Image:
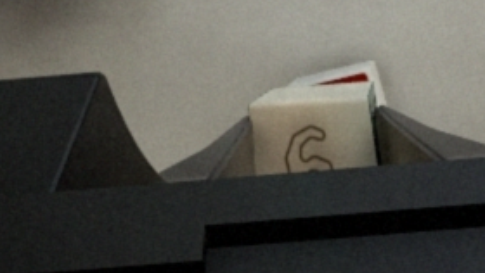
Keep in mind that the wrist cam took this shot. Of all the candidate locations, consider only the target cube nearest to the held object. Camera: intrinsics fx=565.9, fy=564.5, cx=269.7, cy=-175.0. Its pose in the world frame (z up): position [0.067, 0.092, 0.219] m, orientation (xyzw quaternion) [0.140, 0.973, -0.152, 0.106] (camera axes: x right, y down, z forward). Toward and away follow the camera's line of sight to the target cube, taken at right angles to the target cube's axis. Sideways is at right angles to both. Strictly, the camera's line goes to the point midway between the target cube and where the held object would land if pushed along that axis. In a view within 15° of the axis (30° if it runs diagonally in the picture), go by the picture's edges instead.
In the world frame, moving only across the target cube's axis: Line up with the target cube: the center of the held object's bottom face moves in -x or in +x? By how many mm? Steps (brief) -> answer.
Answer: Move right ≈ 0.2 mm, along [-0.67, 0.75, 0.00]
Move away from the camera ≈ 0.5 mm, along [0.75, 0.67, 0.00]
x: 0.2 × -0.67 + 0.5 × 0.75 = 0.2 mm
So: +x, 0.2 mm
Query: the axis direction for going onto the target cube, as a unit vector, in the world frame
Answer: [0.00, 0.00, -1.00]
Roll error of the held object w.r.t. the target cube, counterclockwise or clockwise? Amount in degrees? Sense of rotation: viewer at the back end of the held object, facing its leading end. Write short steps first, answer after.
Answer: Across its leading end, its midline runs from (277, 143) to (382, 137)
Matched to the target cube, that would run from (279, 151) to (380, 128)
So it's rolled about 8° clockwise
So: Clockwise, 8 degrees
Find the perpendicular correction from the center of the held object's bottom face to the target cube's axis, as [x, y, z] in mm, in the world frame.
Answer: [0.2, 0.5, 0.0]
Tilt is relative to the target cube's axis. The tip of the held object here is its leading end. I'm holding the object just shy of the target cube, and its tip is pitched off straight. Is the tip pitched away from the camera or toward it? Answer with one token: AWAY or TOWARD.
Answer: AWAY
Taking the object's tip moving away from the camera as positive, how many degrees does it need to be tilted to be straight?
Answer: -3°
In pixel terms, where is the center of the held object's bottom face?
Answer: (329, 140)
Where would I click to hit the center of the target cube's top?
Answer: (332, 135)
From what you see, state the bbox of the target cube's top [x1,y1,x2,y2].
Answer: [274, 71, 396, 200]
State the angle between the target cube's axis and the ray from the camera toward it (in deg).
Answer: 15 degrees
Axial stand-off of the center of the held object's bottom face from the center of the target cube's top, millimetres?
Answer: 8.0 mm
